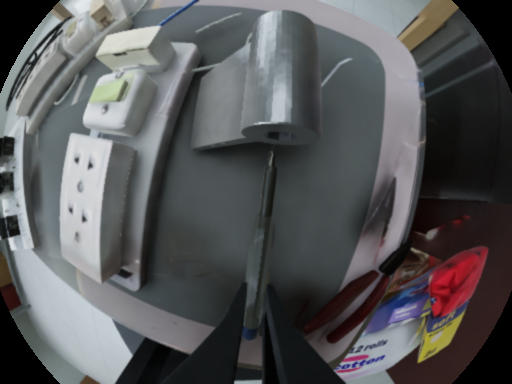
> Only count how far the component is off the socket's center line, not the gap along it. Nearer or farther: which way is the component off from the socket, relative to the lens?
Farther
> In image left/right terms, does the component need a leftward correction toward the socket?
No
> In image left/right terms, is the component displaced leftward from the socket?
Yes
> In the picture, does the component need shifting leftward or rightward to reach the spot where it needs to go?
It needs shifting rightward.
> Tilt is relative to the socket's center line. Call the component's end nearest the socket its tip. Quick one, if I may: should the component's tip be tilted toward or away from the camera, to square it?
Away
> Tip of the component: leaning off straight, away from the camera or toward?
Toward
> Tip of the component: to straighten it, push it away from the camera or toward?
Away
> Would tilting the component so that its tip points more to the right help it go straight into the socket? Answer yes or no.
no
